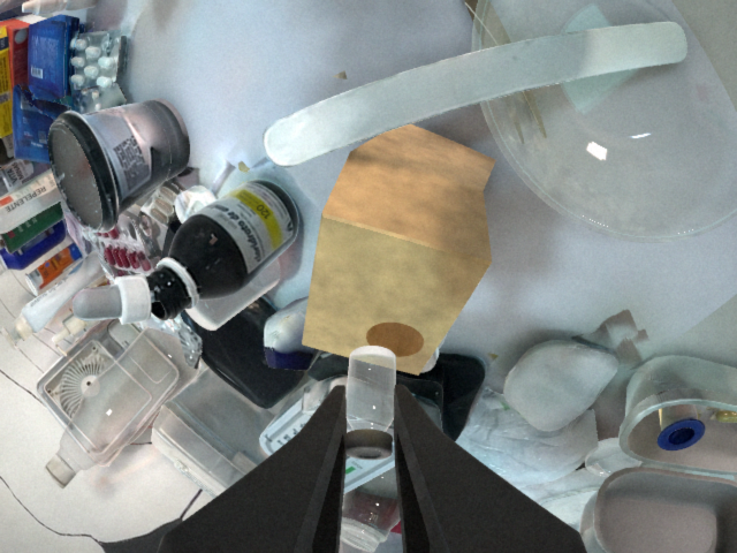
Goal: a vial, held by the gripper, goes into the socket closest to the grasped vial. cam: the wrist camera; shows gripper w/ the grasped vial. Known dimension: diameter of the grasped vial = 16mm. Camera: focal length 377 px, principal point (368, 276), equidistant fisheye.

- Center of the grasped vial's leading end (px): (372, 358)
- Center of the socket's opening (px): (394, 340)
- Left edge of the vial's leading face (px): (349, 356)
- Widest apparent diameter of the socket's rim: 58 px
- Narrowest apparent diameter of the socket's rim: 34 px
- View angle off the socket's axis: 55 deg
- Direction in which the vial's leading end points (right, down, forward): [0.05, -0.71, 0.71]
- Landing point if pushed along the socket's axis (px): (378, 331)
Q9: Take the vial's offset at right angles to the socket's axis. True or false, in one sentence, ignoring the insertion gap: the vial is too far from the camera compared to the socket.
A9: False, it is not too far from the camera.
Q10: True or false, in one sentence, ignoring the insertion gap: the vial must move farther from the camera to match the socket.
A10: True, it must move farther from the camera.
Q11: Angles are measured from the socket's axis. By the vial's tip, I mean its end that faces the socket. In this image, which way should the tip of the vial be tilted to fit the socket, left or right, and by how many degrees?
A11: Right, 7 degrees
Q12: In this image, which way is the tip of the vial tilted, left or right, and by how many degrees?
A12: Left, 7 degrees
